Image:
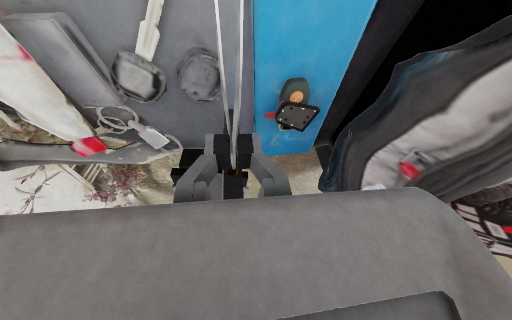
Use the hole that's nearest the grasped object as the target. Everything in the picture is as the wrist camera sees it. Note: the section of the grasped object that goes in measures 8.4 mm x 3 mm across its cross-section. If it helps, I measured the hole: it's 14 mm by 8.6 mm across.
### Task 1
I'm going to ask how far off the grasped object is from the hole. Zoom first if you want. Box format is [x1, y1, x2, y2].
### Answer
[190, 130, 290, 230]
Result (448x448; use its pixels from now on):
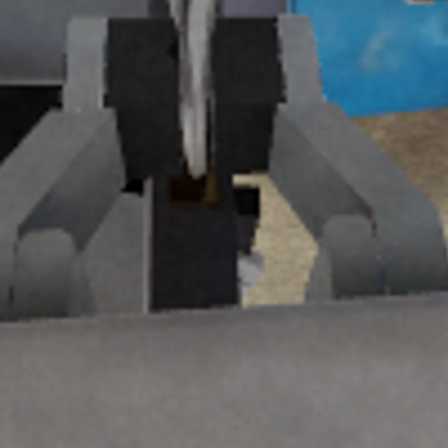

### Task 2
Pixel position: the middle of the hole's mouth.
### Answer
[192, 169]

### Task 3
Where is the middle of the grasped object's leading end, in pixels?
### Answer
[194, 165]

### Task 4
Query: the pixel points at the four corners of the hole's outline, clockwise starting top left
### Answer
[169, 138], [214, 140], [217, 201], [169, 201]

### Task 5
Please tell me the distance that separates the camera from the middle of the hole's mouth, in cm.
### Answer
13.7 cm

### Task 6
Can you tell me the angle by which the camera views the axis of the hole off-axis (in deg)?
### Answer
34

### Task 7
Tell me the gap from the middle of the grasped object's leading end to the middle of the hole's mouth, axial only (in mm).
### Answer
2

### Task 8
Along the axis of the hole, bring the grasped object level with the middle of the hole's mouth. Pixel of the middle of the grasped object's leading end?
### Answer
[193, 170]

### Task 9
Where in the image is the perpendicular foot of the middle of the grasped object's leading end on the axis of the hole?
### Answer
[193, 164]

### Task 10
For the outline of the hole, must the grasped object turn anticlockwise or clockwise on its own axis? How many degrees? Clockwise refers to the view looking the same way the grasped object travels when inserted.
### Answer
Can't tell exactly from this view: probably between 19° clockwise and 9° anticlockwise. A closer look or another angle would help.

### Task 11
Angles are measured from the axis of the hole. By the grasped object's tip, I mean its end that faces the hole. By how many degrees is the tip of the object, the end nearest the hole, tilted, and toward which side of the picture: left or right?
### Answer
5° to the right

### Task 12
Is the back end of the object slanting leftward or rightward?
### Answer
It slants leftward.

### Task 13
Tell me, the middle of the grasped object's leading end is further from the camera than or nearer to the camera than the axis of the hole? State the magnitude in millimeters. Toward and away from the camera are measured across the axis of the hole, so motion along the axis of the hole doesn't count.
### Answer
0 mm

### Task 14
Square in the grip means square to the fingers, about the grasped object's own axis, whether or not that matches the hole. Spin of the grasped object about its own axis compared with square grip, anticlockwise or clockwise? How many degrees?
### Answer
Unclear from this view: somewhere between 5° anticlockwise and 34° anticlockwise. A closer look or another angle would help.

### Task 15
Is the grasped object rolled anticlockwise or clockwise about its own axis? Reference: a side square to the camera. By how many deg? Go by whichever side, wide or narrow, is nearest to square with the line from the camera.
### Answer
Unclear from this view: somewhere between 5° clockwise and 24° anticlockwise. A closer look or another angle would help.

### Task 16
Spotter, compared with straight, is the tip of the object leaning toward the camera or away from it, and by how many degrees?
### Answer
Away from the camera, 5°

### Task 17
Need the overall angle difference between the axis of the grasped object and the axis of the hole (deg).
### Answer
7
